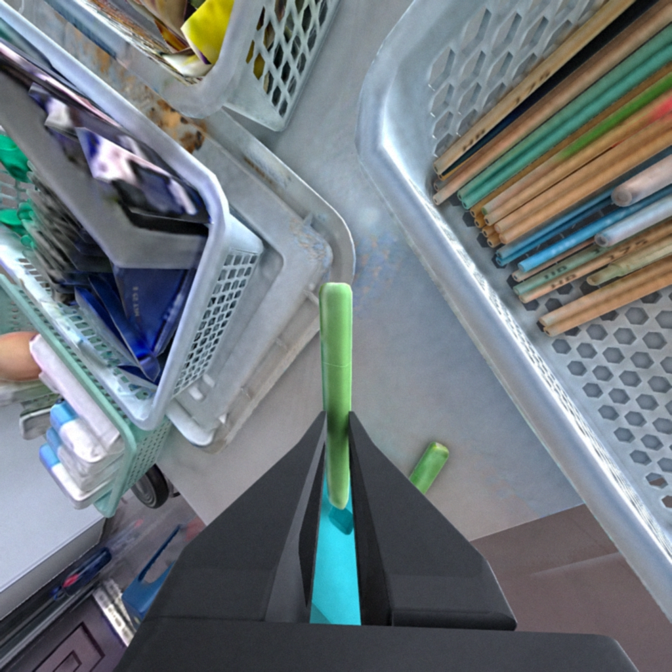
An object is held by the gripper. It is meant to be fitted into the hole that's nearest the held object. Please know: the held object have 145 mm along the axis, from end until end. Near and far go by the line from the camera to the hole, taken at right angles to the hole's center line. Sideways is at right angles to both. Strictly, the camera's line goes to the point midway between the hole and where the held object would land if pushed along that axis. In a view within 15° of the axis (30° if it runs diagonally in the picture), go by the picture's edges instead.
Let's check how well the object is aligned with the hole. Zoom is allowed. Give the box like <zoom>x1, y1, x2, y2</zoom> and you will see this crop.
<zoom>270, 440, 400, 570</zoom>
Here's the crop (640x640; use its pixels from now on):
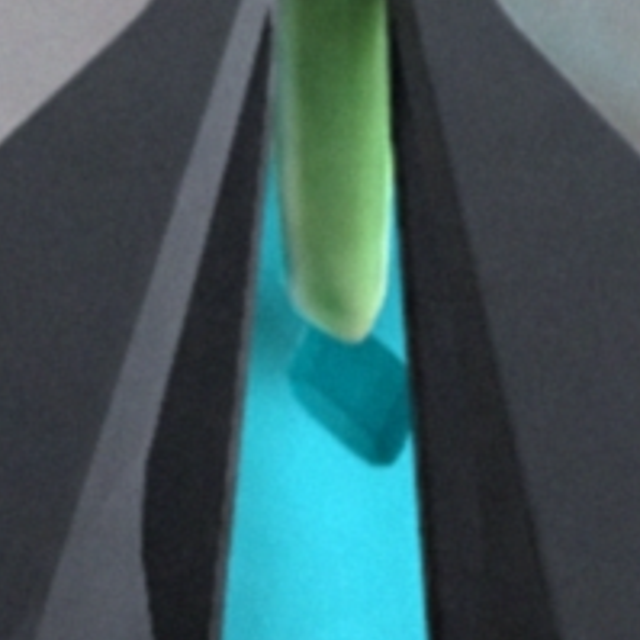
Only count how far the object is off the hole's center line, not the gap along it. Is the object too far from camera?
No
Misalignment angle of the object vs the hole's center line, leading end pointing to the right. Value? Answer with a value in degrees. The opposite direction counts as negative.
15.0
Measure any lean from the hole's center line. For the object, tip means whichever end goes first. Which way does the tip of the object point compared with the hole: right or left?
Right
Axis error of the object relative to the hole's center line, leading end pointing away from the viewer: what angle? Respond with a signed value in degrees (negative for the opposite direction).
8.4
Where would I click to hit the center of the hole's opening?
[353, 383]
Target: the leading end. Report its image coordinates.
[334, 302]
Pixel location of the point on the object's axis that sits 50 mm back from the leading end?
[330, 32]
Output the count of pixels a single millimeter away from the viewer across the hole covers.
7.2
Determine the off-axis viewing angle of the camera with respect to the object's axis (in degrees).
30.6 degrees
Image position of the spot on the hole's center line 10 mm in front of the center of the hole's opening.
[373, 340]
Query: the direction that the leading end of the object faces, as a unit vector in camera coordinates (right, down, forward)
[0.01, 0.94, 0.34]
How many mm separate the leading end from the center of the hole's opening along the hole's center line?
18 mm
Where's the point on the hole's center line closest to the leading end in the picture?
[390, 305]
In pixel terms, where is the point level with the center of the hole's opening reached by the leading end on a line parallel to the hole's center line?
[298, 380]
